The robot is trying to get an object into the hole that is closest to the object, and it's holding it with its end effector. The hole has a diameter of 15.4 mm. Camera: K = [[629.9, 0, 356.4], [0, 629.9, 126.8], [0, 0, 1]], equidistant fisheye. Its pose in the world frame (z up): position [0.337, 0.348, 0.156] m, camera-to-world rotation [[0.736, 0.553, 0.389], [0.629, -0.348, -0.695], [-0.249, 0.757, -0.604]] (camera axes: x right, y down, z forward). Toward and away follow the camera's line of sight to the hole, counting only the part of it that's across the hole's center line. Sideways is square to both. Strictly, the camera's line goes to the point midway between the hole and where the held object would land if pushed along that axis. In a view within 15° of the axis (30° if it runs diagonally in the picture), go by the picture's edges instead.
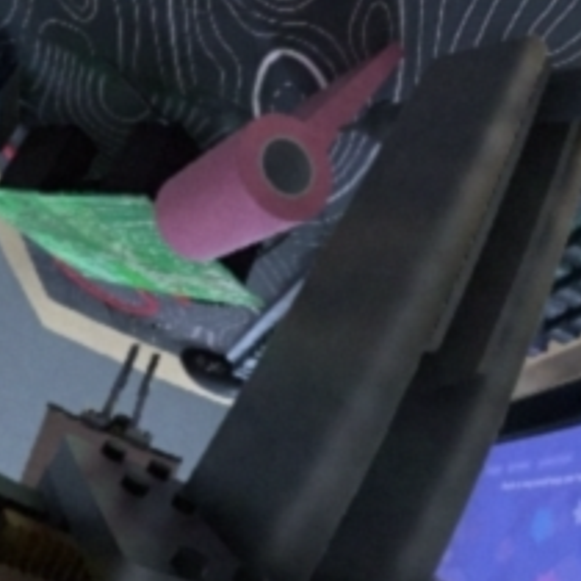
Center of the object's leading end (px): (337, 129)
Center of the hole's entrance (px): (287, 166)
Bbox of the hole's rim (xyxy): [262, 138, 311, 194]
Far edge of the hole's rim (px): (306, 155)
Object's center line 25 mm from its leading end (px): (403, 119)
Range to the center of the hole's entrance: 16.6 cm
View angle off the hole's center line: 39°
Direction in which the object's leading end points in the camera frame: [-0.58, 0.09, 0.81]
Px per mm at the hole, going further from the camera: 3.0
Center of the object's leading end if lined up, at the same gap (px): (334, 140)
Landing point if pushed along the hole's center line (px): (290, 156)
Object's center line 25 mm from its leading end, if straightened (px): (408, 89)
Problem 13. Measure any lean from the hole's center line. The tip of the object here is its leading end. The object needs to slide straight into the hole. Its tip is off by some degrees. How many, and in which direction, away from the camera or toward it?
12 degrees, away from the camera.
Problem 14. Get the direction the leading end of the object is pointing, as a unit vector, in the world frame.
[-0.06, -0.96, -0.28]
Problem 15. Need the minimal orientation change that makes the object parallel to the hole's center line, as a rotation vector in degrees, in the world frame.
[-16, 0, 4]
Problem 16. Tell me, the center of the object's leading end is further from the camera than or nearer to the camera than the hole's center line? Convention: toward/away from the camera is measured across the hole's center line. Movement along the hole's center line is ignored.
Further
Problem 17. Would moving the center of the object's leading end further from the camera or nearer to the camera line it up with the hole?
Nearer
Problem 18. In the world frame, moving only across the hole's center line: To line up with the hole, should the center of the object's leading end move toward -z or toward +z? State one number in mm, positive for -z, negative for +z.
-3.1
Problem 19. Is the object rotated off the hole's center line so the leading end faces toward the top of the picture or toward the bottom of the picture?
Up
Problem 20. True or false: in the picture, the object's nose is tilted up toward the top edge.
True
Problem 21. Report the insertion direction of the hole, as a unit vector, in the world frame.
[0.00, -1.00, 0.00]
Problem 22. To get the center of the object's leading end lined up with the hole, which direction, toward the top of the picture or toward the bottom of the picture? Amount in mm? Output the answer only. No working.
1.9 mm down
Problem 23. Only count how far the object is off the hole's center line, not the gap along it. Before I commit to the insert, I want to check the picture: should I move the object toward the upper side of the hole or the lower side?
Move it toward the lower side in the picture.
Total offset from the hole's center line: 3.1 mm
